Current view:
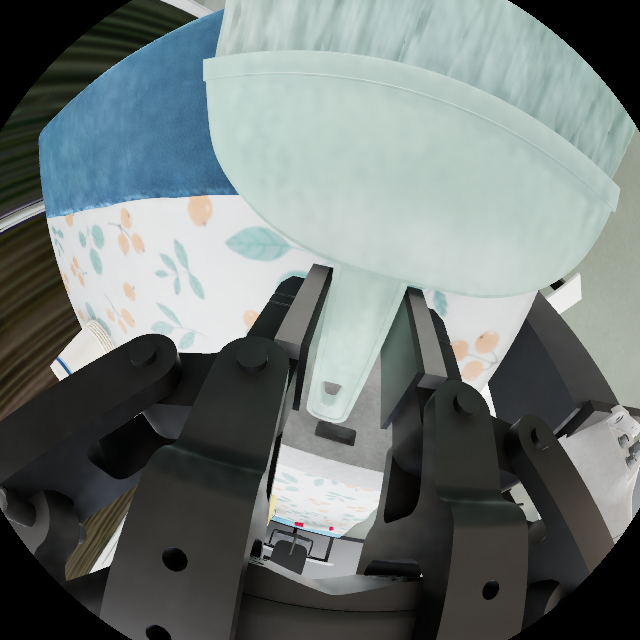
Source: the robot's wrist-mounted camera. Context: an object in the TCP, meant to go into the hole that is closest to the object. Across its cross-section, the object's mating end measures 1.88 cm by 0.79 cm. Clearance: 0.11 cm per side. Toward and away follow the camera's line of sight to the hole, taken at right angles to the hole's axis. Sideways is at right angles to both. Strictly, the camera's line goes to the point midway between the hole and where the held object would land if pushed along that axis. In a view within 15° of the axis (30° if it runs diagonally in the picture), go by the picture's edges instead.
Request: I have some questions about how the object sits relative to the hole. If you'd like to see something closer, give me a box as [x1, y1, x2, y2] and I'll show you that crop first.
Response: [210, 260, 410, 460]
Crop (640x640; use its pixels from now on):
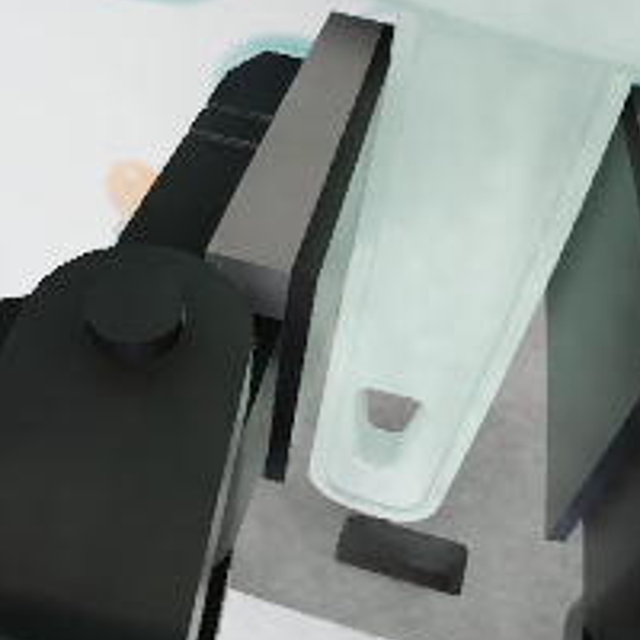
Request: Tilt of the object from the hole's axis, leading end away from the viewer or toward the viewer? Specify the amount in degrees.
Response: 3° away
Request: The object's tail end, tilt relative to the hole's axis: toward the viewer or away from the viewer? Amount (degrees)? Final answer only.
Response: 3° toward
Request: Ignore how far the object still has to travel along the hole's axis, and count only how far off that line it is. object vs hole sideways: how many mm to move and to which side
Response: 8 mm, right
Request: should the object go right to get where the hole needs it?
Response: yes
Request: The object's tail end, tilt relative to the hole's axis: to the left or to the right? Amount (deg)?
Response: 1° right
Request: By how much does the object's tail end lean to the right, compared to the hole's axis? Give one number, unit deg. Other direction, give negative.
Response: 1
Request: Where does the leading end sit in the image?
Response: (370, 491)
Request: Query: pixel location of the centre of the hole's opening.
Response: (403, 553)
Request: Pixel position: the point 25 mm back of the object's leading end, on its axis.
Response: (410, 393)
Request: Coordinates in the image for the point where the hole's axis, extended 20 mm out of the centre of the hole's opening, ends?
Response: (433, 488)
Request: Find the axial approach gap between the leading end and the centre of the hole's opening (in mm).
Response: 15
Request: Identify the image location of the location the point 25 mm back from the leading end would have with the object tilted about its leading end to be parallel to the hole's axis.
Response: (408, 384)
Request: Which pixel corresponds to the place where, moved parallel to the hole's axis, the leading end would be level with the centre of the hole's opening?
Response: (353, 540)
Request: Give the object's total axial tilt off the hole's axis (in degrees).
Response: 3
